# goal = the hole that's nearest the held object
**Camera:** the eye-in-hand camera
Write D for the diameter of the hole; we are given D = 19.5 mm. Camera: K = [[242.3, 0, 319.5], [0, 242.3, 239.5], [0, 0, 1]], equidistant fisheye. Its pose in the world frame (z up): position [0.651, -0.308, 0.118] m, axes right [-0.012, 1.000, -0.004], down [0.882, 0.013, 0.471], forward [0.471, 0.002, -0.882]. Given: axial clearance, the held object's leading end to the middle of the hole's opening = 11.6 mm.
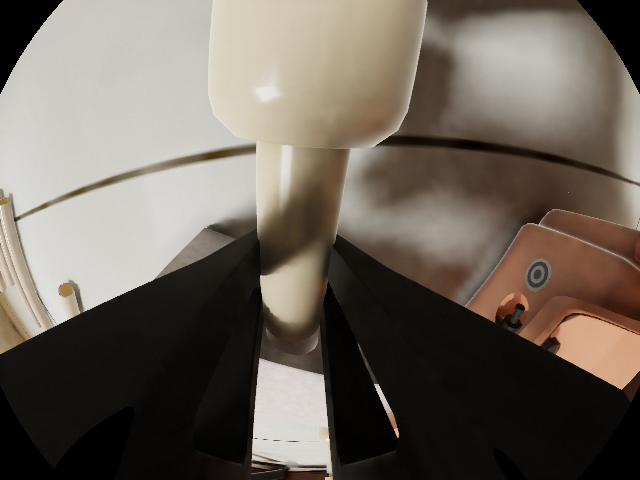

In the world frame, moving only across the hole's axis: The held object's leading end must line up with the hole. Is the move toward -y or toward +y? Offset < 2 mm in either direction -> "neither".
+y

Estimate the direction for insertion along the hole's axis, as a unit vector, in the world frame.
[0.94, -0.33, 0.00]

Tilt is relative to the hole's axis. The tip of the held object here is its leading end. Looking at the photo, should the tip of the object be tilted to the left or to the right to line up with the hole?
To the left.

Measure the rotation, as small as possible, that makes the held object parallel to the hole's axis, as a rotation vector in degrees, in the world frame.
[0, -1, -14]

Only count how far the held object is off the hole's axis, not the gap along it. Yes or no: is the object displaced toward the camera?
Yes

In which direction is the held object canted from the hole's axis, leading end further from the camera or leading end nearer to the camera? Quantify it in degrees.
4° further

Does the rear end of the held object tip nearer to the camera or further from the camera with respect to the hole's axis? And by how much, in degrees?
4° nearer

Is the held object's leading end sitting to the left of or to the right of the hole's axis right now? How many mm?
2 mm left

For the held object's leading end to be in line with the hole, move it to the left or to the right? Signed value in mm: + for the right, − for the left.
2
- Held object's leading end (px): (291, 321)
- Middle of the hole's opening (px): (292, 332)
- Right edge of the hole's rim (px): (317, 342)
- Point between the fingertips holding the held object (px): (294, 246)
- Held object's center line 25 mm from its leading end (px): (295, 253)
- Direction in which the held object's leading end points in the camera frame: [-0.11, 0.87, 0.49]
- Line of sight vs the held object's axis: 41°
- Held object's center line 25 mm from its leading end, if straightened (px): (319, 257)
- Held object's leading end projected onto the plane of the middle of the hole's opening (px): (282, 341)
